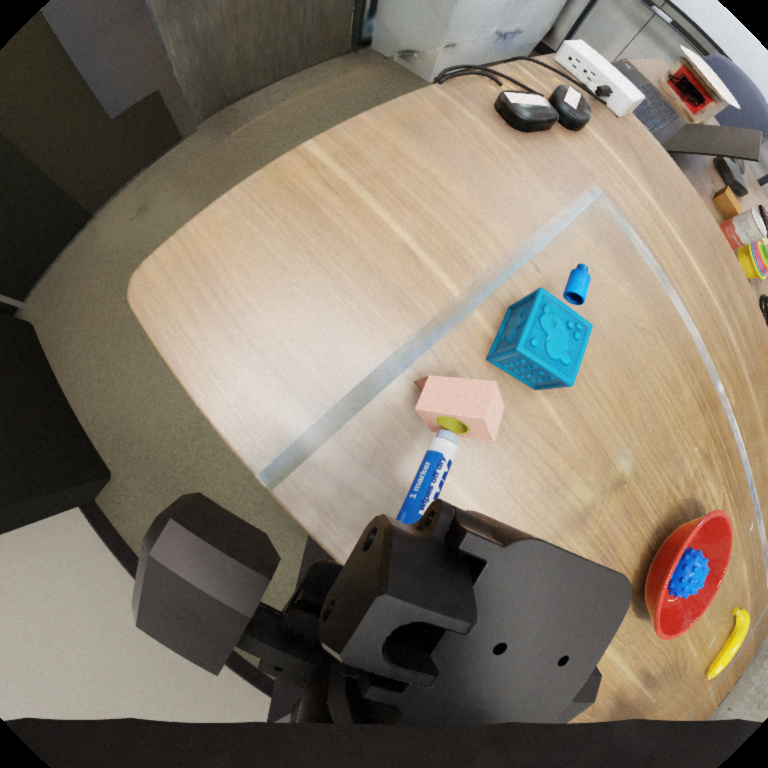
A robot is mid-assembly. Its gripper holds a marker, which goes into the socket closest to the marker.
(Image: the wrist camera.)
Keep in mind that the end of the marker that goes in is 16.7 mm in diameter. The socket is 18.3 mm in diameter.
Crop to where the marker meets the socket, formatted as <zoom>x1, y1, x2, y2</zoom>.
<zoom>380, 380, 530, 530</zoom>
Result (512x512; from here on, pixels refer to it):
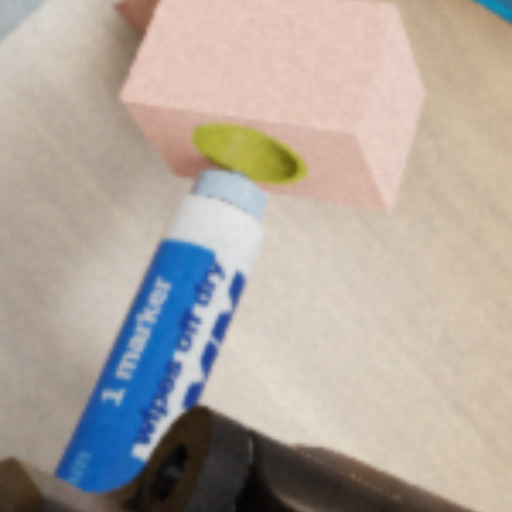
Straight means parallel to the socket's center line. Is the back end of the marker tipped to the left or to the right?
left
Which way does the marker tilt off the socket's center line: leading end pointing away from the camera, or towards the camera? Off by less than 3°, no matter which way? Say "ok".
ok
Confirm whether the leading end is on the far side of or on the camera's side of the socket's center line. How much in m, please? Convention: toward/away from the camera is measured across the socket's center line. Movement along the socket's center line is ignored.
0.0020 m to the far side
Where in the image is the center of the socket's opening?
[249, 154]
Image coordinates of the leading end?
[239, 171]
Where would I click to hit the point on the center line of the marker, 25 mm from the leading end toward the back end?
[187, 297]
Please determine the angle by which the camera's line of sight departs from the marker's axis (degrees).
67
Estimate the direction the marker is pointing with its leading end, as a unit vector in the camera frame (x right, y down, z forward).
[0.42, -0.80, 0.43]
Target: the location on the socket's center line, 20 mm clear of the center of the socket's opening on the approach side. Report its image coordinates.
[211, 256]
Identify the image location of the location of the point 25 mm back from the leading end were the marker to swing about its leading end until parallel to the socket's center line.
[191, 299]
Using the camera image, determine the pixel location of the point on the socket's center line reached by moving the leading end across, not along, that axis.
[244, 168]
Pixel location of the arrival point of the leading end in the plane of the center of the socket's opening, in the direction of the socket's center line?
[244, 157]
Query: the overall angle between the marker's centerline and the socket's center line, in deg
2
